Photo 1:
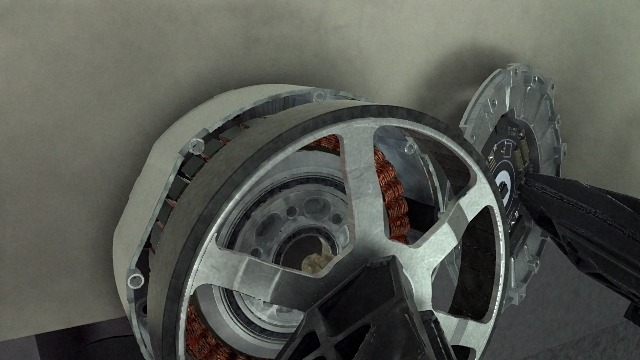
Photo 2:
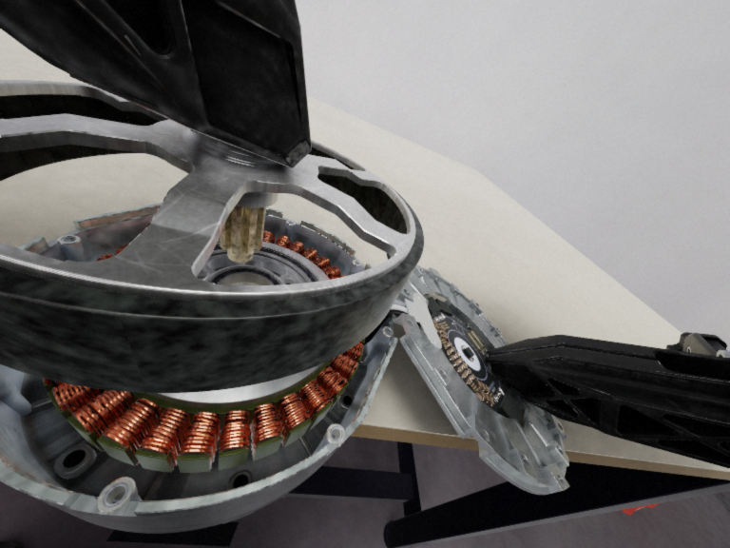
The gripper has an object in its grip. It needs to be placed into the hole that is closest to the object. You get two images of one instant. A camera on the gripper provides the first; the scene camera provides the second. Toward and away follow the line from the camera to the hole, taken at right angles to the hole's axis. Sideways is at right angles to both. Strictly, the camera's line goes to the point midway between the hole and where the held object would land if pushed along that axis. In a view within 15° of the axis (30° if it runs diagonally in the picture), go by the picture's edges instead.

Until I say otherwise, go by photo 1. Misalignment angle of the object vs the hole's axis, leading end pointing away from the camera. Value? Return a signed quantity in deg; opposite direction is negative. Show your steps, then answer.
Leading end at (312, 265)
10 mm back along its center line: (330, 279)
If it were straight, that would be at (331, 279)
The difference has a component of 0.8 px towards the camera
At about 3.3 px/mm, that's 0.8 / 3.3 = 0.2 mm
Its rear end leans asin(0.2 / 10) = 1° that way, so its leading end points away from the camera
So: +1
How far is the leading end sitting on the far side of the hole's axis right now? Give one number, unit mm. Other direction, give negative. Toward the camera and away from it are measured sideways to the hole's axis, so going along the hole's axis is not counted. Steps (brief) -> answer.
Photo 1: leading end at (312, 265), hole at (306, 261)
Photo 2: leading end at (240, 256), hole at (247, 290)
Let g be the gap along the axis, d the offset away from photo 1's camera, and s the offset downward in photo 1
s ≈ -0.1 mm
In photo 1 it looks 1.6 mm out along the axis: 0.57 g + 0.82 d = 1.6
In photo 2 it looks 9.4 mm out along the axis: 0.69 g - 0.59 d - 0.41 s = 9.4
Solving: g = 9.6 mm, d = -4.7 mm
So: -4.7
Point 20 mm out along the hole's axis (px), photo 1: (344, 289)
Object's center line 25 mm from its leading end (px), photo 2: (244, 166)
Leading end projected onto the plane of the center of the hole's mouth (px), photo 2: (238, 280)
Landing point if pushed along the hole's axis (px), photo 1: (295, 253)
